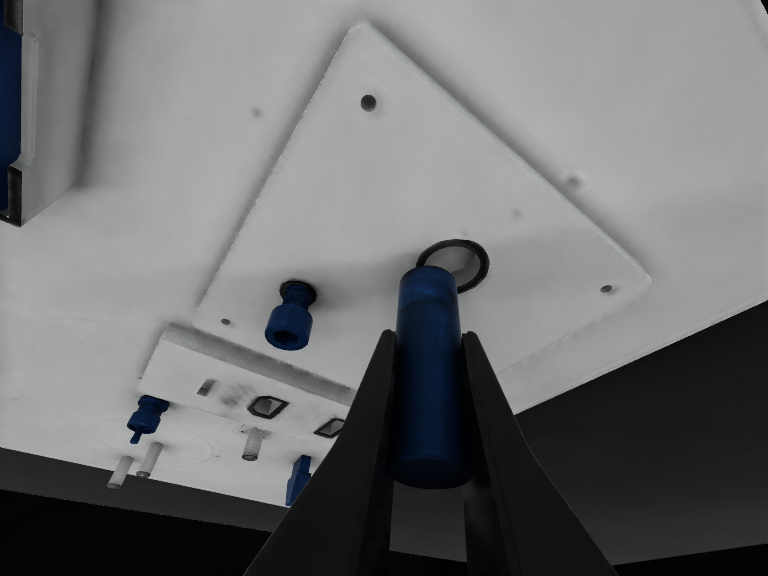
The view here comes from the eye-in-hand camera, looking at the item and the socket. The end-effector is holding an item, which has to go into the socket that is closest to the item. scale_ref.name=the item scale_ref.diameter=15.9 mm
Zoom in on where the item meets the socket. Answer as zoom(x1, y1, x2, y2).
zoom(260, 200, 580, 520)
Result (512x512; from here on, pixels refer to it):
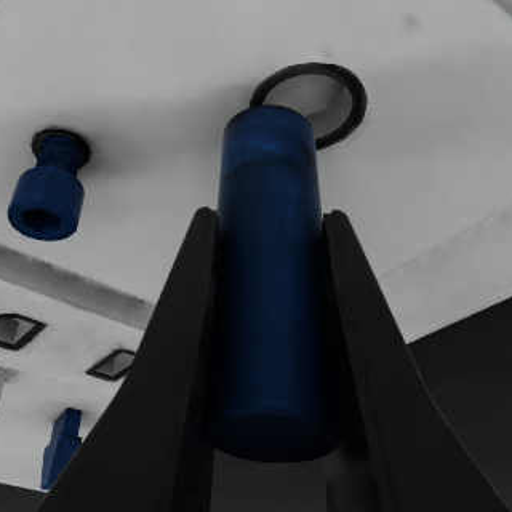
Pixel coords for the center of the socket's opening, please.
(306, 110)
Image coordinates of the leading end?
(268, 137)
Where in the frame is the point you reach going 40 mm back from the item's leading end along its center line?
(269, 358)
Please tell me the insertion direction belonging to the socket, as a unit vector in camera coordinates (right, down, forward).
[0.03, -0.70, 0.72]
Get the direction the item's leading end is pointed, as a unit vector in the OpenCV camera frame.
[0.08, -0.69, 0.72]
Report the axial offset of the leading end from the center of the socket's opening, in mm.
9 mm
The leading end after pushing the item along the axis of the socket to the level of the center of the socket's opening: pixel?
(265, 105)
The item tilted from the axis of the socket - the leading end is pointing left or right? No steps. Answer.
right
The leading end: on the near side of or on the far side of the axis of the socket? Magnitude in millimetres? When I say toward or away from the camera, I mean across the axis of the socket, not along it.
near side, 3 mm
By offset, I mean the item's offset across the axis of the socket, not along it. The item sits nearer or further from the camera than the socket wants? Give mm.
Nearer, 3 mm.
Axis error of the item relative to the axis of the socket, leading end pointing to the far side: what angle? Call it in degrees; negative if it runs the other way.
1
